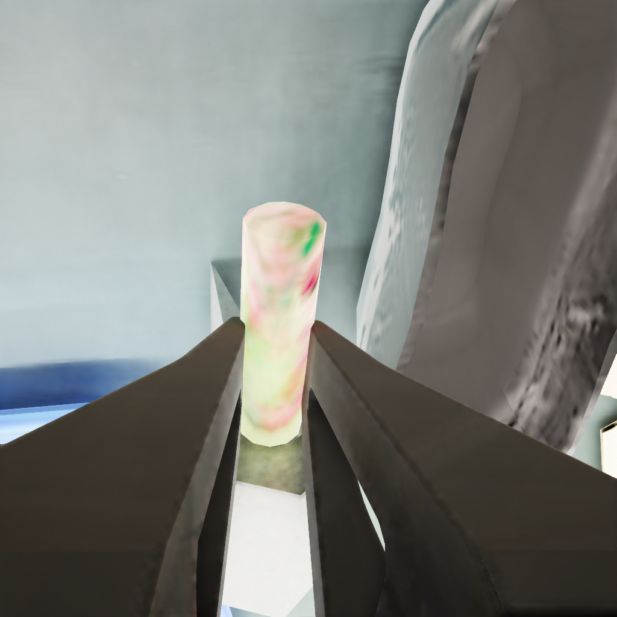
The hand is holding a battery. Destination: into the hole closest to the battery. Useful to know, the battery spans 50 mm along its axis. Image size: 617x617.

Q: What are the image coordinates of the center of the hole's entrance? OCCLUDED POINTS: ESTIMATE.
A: (271, 418)
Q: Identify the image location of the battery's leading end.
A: (269, 424)
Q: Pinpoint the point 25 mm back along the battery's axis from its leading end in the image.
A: (276, 334)
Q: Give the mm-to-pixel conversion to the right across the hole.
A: 4.4
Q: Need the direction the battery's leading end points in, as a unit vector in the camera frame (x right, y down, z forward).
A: [-0.10, 0.82, 0.57]
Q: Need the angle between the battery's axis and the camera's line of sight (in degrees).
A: 42.7
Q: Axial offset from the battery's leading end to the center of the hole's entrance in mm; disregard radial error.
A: 1.1 mm
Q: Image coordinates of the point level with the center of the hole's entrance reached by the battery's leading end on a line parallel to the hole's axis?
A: (269, 428)
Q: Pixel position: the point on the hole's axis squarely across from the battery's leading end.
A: (271, 414)
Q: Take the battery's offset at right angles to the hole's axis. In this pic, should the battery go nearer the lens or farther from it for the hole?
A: Farther
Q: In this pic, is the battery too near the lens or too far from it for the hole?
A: Too near
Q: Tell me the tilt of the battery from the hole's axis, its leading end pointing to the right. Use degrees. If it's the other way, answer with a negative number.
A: +0.3
